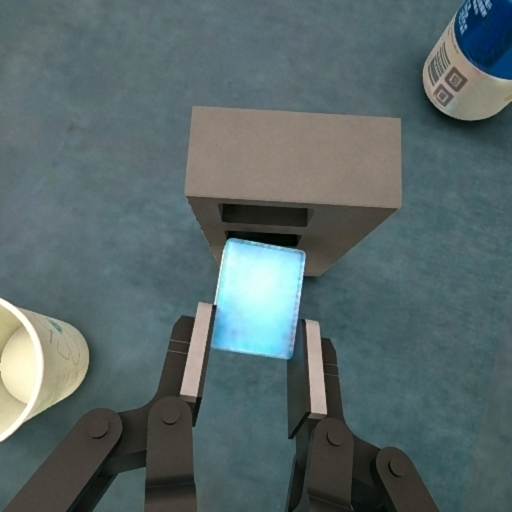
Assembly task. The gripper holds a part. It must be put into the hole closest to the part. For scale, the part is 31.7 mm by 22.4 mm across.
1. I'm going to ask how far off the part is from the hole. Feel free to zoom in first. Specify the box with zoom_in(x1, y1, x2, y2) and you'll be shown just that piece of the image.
zoom_in(180, 170, 390, 380)
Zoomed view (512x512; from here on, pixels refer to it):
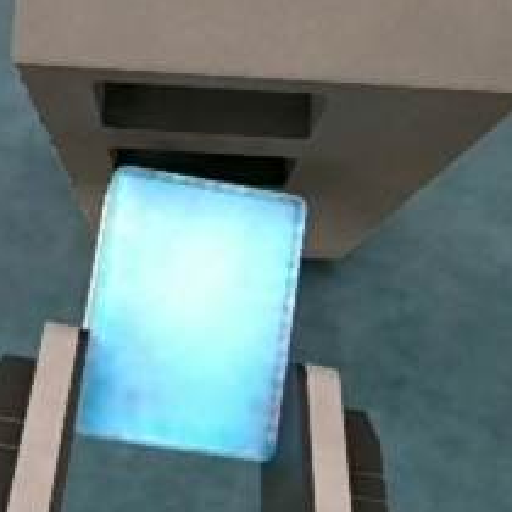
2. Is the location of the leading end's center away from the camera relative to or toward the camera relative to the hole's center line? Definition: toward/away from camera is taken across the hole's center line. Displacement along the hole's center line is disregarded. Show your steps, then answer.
Leading end at [202, 191], hole at [201, 168]
Gap along the axis ≈ 6.1 mm
Pushed straight in, it lands at [204, 157]
Its miss has a component of 11.3 px toward the camera
Scale that way ≈ 1.35 px/mm
Offset = 11.3 / 1.35 = 8.4 mm
Answer: toward
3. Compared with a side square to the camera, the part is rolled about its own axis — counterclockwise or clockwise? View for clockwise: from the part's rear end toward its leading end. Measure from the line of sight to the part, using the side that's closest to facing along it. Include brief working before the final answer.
Across its leading end, its midline runs from [112, 175] to [291, 207]
Square to the camera, that would run from [111, 178] to [294, 205]
So it's rolled about 8° clockwise
Answer: clockwise
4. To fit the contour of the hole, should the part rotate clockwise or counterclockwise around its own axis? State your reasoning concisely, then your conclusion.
Across its leading end, its midline runs from [112, 175] to [291, 207]
Matched to the hole, that would run from [111, 178] to [294, 205]
So it's rolled about 8° clockwise
Answer: counterclockwise
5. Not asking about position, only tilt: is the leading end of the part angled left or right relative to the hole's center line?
right
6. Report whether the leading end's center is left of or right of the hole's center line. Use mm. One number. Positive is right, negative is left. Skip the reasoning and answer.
0.5
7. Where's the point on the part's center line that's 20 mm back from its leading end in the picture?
[185, 307]
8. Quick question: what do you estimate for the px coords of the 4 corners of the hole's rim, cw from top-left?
[107, 146], [298, 158], [283, 187], [115, 177]
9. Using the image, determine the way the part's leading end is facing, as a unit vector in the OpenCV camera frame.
[0.15, -0.97, 0.19]
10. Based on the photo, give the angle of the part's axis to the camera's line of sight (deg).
78
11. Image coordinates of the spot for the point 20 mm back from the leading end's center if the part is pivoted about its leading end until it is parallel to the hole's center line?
[196, 309]
